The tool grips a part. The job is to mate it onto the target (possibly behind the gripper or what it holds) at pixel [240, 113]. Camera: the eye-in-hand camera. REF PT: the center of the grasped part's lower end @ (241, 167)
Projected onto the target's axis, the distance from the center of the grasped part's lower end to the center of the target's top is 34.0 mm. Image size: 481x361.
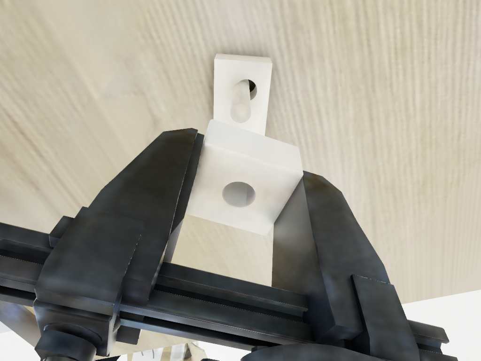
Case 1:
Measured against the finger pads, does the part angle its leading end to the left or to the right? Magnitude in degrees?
0 deg

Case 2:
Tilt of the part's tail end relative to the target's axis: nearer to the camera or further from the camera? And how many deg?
6 deg further

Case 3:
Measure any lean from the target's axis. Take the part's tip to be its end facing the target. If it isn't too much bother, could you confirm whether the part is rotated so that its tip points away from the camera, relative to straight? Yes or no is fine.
No

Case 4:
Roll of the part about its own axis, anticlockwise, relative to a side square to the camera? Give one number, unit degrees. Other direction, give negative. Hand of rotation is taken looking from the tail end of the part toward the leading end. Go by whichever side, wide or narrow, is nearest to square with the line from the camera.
-14

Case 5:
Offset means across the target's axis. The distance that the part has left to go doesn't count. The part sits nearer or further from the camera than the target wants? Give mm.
Further, 7 mm.

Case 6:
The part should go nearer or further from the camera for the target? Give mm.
Nearer, 7 mm.
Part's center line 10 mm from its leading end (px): (240, 185)
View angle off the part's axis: 36 deg
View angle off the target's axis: 20 deg
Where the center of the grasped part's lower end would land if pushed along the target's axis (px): (241, 128)
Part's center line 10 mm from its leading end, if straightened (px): (241, 182)
